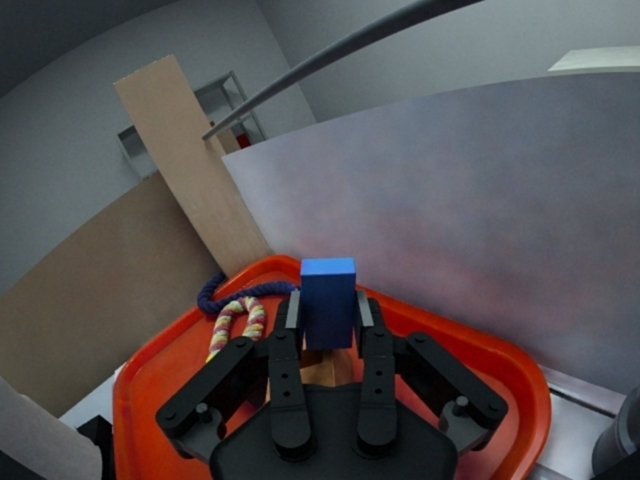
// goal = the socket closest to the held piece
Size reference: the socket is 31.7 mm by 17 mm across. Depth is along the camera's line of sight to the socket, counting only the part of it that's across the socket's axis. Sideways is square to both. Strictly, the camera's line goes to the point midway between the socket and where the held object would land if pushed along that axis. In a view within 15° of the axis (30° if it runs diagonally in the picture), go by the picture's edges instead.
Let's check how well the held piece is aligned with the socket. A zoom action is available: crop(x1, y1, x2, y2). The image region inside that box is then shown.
crop(230, 220, 420, 410)
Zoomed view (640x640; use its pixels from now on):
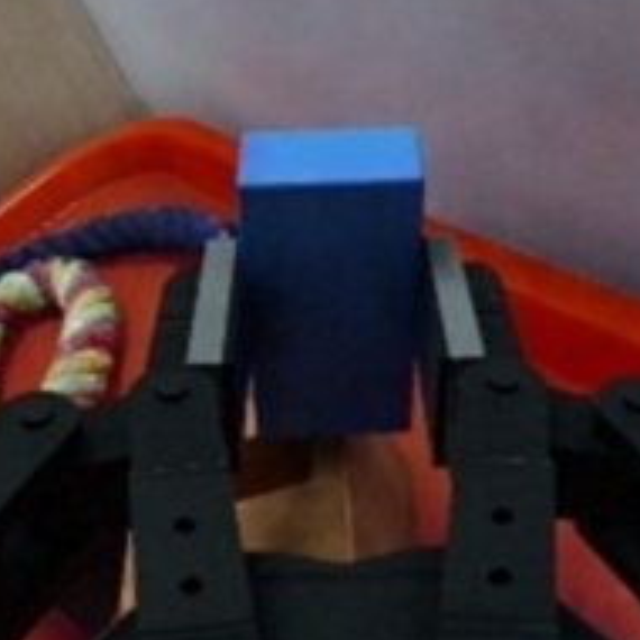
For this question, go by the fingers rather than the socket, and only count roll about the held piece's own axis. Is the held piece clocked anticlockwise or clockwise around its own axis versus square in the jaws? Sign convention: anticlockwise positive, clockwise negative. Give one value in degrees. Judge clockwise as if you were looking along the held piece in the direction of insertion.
-0.4
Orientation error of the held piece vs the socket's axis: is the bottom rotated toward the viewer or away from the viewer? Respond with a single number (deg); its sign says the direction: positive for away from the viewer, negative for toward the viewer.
11.9
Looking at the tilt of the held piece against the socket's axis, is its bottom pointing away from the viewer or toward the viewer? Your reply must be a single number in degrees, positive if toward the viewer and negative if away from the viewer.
-11.9
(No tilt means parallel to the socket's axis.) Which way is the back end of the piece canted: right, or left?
It's canted right.
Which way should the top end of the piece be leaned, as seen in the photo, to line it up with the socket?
Left
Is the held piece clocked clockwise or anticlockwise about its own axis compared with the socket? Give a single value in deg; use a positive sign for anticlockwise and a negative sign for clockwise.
-1.6
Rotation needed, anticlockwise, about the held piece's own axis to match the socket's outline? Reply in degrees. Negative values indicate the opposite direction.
1.6
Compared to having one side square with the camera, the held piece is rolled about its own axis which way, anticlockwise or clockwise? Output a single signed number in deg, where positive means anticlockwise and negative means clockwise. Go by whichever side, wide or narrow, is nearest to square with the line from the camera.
-0.3
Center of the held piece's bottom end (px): (334, 408)
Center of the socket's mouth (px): (240, 469)
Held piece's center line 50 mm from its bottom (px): (327, 204)
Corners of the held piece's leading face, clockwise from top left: (259, 382), (407, 378), (413, 434), (256, 439)
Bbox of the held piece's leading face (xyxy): [256, 378, 413, 439]
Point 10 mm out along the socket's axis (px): (217, 439)
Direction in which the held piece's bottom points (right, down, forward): [0.04, 0.87, 0.49]
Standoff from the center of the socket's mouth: 5.9 mm
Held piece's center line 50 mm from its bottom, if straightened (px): (215, 220)
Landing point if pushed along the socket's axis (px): (346, 426)
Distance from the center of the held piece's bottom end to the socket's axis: 23.3 mm
